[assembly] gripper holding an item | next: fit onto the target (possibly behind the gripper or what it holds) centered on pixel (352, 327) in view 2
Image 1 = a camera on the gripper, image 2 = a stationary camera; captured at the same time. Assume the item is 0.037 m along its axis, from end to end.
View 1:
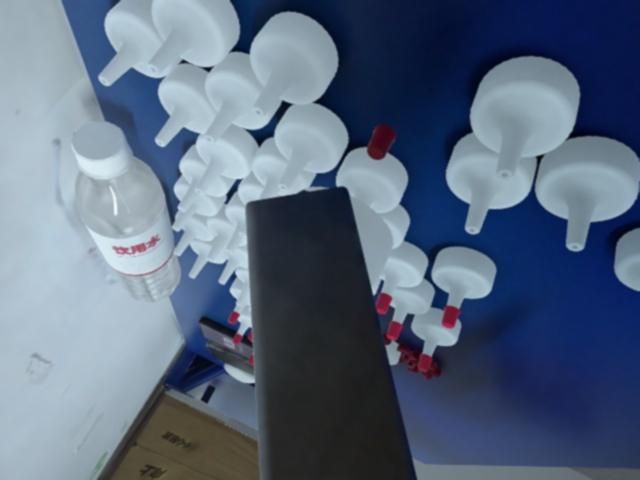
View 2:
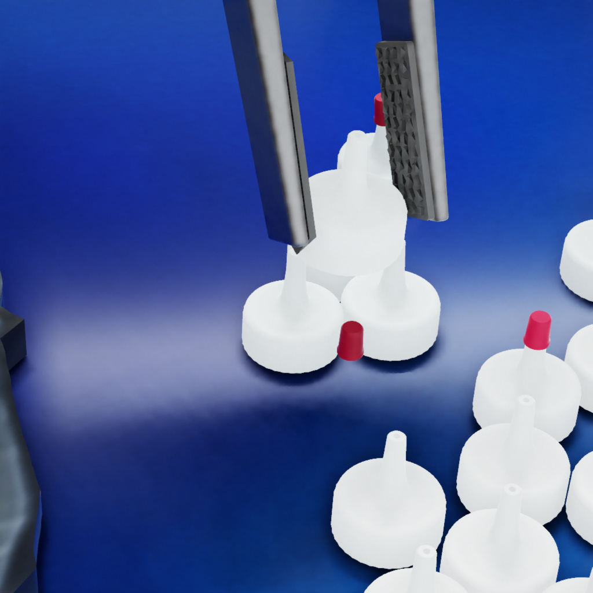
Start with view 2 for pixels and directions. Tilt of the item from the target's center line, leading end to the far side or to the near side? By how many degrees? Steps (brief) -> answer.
If it were straight, the item would be seen about 52° from end-on
It's seen about 50° from end-on
Its tail end leans 52 - 50 = 2° to the near side, so its leading end points to the far side
Answer: Far side, 2°
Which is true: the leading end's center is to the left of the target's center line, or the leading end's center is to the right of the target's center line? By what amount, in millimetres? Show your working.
Leading end at (346,238), target at (352,327)
Gap along the axis ≈ 33.5 mm
Pushed straight on, it lands at (339,326)
Its miss has a component of 13.2 px left
Scale that way ≈ 3.33 px/mm
Offset = 13.2 / 3.33 = 4.0 mm
Answer: Left, 4.0 mm
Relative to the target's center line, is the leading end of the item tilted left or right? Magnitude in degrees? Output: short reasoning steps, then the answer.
Leading end at (346,238)
30 mm back along its center line: (355,156)
If it were straight, that would be at (352,153)
The difference has a component of 2.8 px right
At about 3.6 px/mm, that's 2.8 / 3.6 = 0.8 mm
Its tail end leans asin(0.8 / 30) = 2° that way, so its leading end points left
Answer: Left, 2°
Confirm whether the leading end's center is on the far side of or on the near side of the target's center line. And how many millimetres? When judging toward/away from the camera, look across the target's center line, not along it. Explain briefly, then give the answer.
View 2: leading end at (346,238), target at (352,327)
View 1: leading end at (341,224), target at (375,153)
Let g be the gap along the axis, d the offset away from view 2's camera, and s the offset to the right in view 2
s ≈ -4.0 mm
In view 2 it looks 25.3 mm out along the axis: 0.76 g + 0.65 d = 25.3
In view 1 it looks 0.1 mm across the axis (right is positive): 0.99 d - 0.13 s = 0.1
Solving: g = 33.7 mm, d = -0.4 mm
Answer: Near side, 0.4 mm
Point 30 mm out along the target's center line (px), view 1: (342,221)
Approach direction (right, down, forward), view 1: [0.39, -0.79, 0.47]
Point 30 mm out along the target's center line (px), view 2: (359,248)
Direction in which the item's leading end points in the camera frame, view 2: [-0.07, 0.74, 0.67]
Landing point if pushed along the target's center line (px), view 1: (379,146)
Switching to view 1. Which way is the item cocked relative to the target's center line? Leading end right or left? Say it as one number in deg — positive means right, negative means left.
3
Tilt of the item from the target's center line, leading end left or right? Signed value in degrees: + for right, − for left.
3
